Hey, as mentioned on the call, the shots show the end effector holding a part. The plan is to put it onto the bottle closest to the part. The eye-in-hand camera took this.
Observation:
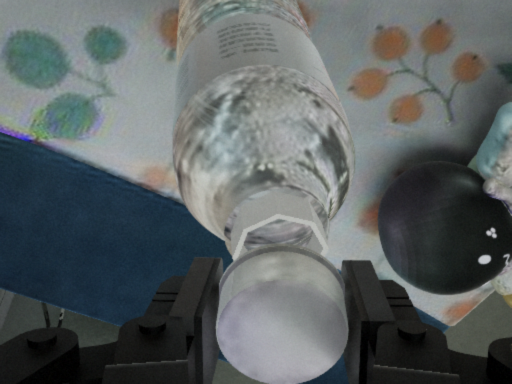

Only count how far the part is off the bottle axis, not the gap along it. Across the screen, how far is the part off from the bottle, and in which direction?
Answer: 1.8 mm to the left

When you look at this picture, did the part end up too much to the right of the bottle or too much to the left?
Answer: left

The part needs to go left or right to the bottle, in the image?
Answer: Right

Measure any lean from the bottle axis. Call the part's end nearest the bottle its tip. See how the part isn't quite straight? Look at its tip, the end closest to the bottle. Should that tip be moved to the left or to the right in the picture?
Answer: Left

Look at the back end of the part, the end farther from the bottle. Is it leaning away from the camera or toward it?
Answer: Toward it

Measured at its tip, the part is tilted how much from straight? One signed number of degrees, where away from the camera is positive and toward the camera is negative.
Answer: +10°
